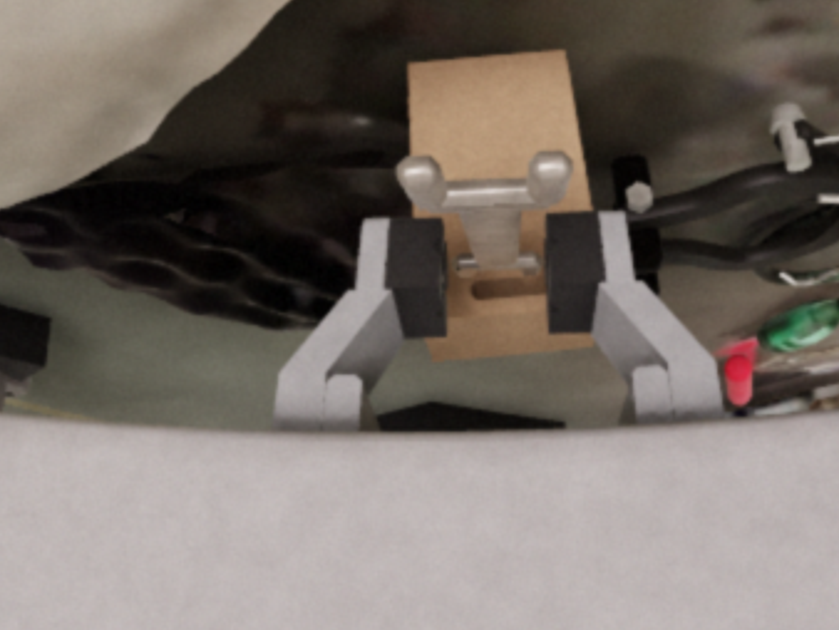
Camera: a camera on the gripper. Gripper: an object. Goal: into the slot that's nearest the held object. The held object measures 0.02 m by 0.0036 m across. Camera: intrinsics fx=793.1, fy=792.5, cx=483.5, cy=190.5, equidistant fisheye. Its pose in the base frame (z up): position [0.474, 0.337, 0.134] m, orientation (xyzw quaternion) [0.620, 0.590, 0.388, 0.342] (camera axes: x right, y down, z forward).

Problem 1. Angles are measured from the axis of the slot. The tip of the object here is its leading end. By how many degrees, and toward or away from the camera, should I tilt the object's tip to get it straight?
15 degrees, toward the camera.
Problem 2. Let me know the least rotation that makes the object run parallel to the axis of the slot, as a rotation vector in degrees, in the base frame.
[1, -15, -1]
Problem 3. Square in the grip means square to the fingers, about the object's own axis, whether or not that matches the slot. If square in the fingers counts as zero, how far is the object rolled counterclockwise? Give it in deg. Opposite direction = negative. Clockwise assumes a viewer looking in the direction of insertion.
0
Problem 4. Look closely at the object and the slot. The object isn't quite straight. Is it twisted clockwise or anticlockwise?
clockwise
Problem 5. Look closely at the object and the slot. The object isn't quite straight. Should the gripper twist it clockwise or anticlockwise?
anticlockwise
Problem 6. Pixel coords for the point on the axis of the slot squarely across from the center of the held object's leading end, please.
(515, 285)
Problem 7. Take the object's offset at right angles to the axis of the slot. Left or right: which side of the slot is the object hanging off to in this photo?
left
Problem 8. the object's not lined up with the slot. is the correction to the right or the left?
to the right
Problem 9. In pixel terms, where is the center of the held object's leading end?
(498, 269)
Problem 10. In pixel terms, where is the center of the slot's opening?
(515, 287)
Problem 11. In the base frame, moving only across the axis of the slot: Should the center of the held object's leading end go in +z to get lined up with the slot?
Yes
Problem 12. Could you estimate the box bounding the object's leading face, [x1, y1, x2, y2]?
[456, 260, 540, 278]
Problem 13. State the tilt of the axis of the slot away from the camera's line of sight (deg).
21 degrees
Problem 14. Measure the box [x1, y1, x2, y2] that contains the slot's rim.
[469, 273, 561, 300]
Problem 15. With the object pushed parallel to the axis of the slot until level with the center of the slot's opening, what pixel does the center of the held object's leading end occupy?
(498, 271)
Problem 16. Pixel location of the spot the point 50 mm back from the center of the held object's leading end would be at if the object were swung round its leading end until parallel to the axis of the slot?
(492, 165)
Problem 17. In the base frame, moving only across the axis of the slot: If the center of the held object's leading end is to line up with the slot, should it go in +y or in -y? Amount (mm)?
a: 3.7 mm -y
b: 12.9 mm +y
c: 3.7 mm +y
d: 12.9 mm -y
c
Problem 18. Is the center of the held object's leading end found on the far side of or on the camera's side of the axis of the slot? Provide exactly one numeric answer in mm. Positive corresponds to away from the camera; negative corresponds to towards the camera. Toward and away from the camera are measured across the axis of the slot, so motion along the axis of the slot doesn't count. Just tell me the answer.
4.1
